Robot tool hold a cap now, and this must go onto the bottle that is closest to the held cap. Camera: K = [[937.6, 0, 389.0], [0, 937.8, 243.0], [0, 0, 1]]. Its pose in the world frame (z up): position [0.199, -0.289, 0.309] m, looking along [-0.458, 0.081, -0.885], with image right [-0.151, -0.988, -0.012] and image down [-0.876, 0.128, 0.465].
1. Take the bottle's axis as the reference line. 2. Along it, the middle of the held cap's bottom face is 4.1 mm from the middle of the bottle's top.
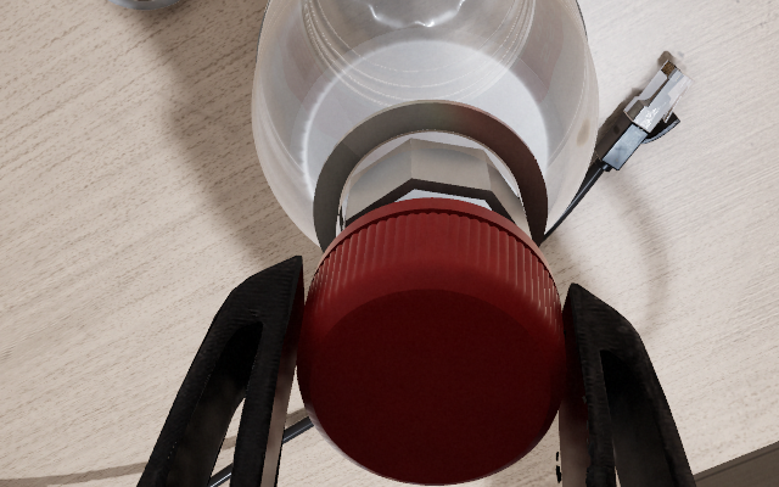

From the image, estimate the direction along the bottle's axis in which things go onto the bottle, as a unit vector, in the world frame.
[0.00, 0.00, -1.00]
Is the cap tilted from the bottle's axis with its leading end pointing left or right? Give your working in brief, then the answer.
Leading end at [433, 308]
10 mm back along its center line: [431, 355]
If it were straight, that would be at [435, 354]
The difference has a component of 4.7 px left
At about 8.71 px/mm, that's 4.7 / 8.71 = 0.5 mm
Its rear end leans asin(0.5 / 10) = 3° that way, so its leading end points right
Answer: Right
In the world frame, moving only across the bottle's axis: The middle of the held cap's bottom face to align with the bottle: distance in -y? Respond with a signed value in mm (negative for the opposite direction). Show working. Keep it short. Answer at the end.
Move right ≈ 0.3 mm, along [-0.08, -1.00, 0.00]
Move away from the camera ≈ -3.3 mm, along [-1.00, 0.08, 0.00]
y: 0.3 × -1.0 + -3.3 × 0.08 = -0.6 mm
Answer: 0.6
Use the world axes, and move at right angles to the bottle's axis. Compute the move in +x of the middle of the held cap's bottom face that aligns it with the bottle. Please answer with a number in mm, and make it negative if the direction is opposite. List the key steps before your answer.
Move right ≈ 0.3 mm, along [-0.08, -1.00, 0.00]
Move away from the camera ≈ -3.3 mm, along [-1.00, 0.08, 0.00]
x: 0.3 × -0.08 + -3.3 × -1.0 = 3.3 mm
Answer: 3.3
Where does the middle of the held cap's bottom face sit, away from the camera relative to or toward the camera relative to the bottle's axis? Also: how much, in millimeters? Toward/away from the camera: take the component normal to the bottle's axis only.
Away, 3.3 mm
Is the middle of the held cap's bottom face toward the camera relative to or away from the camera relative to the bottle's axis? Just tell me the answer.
Away
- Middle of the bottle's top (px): [433, 269]
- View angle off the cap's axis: 32 degrees
